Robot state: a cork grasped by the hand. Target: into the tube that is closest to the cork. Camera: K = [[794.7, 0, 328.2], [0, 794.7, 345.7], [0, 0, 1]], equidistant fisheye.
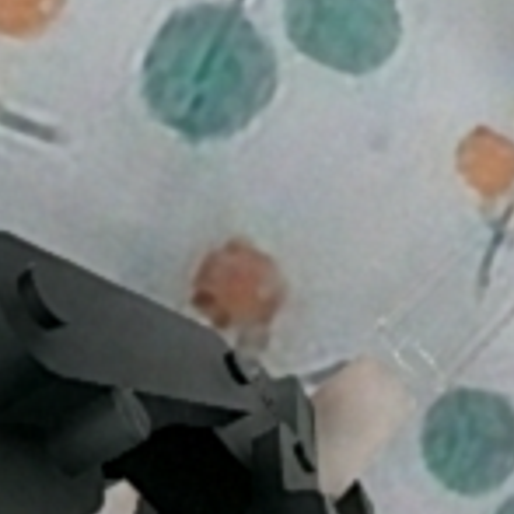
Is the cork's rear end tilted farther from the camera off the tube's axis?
no
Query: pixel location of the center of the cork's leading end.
(388, 381)
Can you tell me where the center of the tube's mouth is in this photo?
(409, 358)
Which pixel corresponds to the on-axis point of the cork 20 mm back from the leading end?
(318, 449)
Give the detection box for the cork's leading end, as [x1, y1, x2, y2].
[359, 351, 417, 410]
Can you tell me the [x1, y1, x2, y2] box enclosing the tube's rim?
[378, 327, 441, 388]
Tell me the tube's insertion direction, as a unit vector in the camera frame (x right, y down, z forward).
[0.70, -0.70, 0.17]
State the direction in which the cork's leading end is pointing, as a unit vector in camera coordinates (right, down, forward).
[0.70, -0.66, 0.28]
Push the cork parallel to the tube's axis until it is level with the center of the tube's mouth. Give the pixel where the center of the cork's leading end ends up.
(407, 361)
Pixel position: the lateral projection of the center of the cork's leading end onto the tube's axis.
(389, 378)
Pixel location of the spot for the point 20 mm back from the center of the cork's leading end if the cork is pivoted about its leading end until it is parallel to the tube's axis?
(318, 452)
